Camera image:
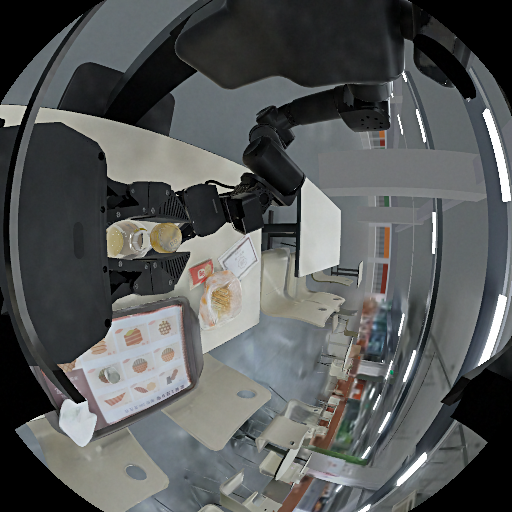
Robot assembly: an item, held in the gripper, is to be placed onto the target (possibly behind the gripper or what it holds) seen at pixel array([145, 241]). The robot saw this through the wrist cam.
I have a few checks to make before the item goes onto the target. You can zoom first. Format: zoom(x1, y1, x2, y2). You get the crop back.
zoom(110, 190, 210, 290)
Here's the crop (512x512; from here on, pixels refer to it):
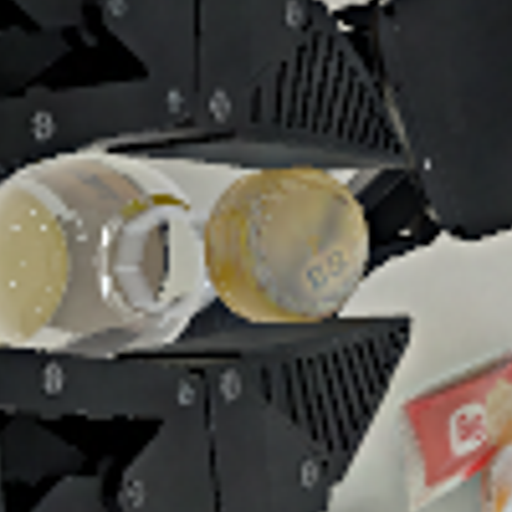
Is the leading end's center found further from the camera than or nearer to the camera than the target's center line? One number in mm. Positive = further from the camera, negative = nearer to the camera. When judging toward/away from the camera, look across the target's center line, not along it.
4.5
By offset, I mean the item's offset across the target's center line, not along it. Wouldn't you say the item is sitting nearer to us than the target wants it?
No
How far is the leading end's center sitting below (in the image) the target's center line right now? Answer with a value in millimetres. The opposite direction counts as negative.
-2.2
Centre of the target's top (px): (182, 261)
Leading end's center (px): (265, 246)
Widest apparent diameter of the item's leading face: 150 px
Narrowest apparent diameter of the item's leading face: 122 px
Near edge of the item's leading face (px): (202, 249)
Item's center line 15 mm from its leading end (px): (306, 244)
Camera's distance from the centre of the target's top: 24.7 cm
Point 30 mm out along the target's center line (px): (244, 258)
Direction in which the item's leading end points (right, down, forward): [-0.85, -0.04, 0.52]
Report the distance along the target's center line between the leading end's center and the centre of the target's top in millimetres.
Can't tell exactly from this far: probably 25 to 51 mm. A closer look would settle it.
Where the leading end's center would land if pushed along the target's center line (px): (199, 250)
